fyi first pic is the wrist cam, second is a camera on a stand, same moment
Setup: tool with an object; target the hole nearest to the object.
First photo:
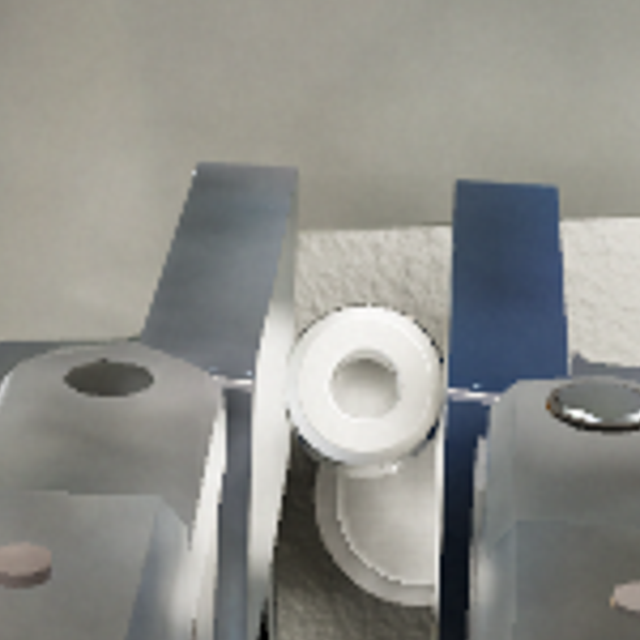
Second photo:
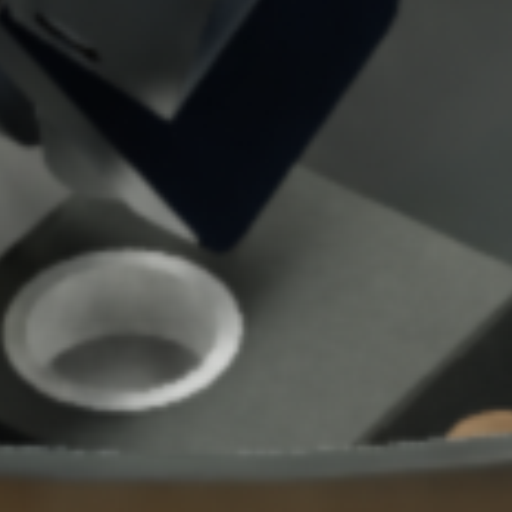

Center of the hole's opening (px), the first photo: (421, 497)
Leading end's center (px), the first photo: (364, 398)
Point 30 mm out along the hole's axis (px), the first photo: (465, 474)
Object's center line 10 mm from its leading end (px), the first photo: (364, 385)
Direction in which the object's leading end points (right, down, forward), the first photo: [-0.04, 0.17, 0.99]
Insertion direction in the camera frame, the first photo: [-0.11, 0.16, 0.98]
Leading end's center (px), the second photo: (127, 150)
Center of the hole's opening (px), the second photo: (122, 329)
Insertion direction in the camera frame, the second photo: [-0.04, 0.71, 0.70]
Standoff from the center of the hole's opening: 8 mm
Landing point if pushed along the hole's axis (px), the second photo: (132, 246)
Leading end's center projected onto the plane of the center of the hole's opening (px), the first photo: (356, 407)
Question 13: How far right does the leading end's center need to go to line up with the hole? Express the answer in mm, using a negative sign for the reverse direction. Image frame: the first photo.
5
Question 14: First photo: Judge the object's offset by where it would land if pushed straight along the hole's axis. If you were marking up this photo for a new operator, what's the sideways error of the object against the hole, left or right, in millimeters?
Left, 5 mm
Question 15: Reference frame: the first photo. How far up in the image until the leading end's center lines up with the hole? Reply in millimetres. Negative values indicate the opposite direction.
-6
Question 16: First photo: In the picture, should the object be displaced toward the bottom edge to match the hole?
Yes
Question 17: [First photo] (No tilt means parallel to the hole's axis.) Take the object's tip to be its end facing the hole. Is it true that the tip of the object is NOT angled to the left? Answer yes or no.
yes
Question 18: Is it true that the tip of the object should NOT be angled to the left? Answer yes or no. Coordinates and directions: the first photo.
no
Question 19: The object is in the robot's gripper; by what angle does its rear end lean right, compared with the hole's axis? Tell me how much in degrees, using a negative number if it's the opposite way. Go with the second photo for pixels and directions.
-3.0
